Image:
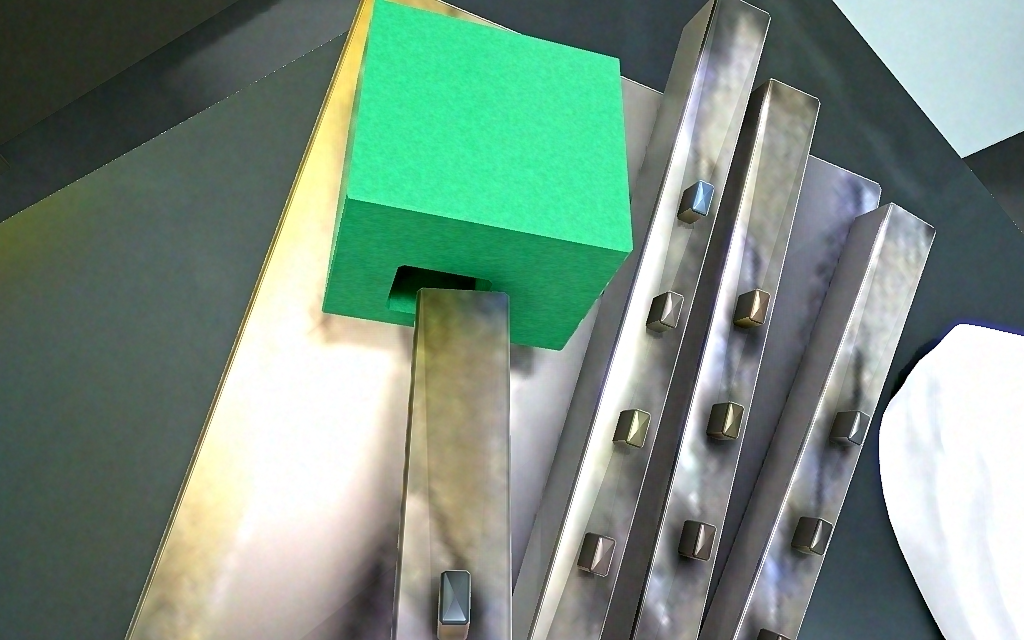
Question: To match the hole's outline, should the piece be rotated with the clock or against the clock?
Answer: with
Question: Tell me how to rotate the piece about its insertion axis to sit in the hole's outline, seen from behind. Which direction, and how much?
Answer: Clockwise, 11 degrees
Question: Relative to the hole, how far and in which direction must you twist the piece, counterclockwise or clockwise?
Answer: Twist it 11° clockwise.
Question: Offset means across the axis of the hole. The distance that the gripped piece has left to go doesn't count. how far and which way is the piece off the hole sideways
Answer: 5 mm right
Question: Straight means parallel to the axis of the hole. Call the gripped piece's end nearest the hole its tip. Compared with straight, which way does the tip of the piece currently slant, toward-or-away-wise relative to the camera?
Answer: Away from the camera
